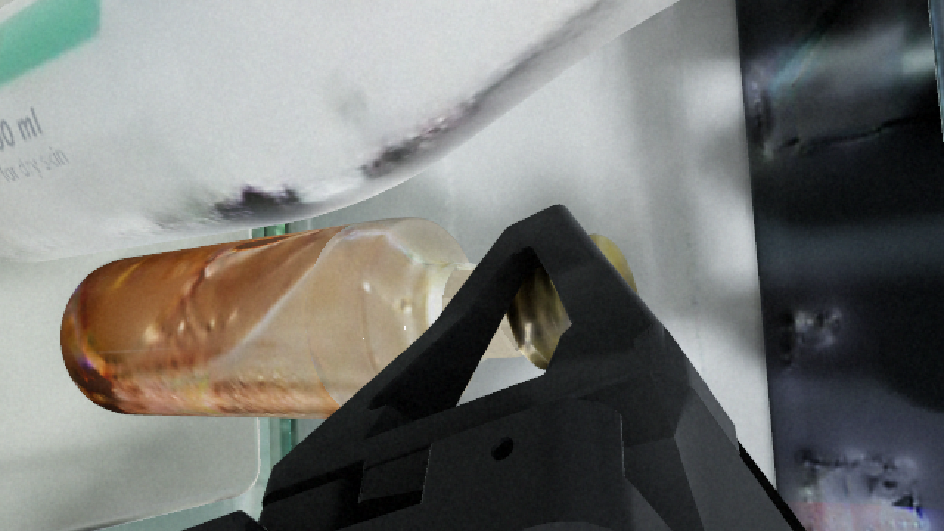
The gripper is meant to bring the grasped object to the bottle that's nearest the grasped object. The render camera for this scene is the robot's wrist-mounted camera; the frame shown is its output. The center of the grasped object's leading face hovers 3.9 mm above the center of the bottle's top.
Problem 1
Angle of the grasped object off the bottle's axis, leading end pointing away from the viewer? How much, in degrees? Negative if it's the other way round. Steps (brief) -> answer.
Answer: If it were straight, the grasped object would be seen about 61° from end-on
It's seen about 60° from end-on
Its rear end leans 61 - 60 = 1° toward the viewer, so its leading end points away from the viewer
So: +1
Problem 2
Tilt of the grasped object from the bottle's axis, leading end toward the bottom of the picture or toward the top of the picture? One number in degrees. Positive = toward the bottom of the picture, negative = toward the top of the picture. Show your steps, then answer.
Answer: Leading end at x=538, y=308
10 mm back along its center line: x=579, y=299
If it were straight, that would be at x=580, y=305
The difference has a component of 6.2 px toward the top of the picture
At about 4.85 px/mm, that's 6.2 / 4.85 = 1.3 mm
Its rear end leans asin(1.3 / 10) = 7° that way, so its leading end points toward the bottom of the picture
So: +7
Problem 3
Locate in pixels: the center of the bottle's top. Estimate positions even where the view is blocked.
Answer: x=520, y=309
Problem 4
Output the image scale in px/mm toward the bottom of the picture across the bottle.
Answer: 4.7
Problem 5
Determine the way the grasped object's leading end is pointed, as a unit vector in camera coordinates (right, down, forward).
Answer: [-0.80, 0.22, 0.55]
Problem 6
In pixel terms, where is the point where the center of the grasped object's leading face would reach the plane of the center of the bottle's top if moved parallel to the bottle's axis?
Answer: x=522, y=310
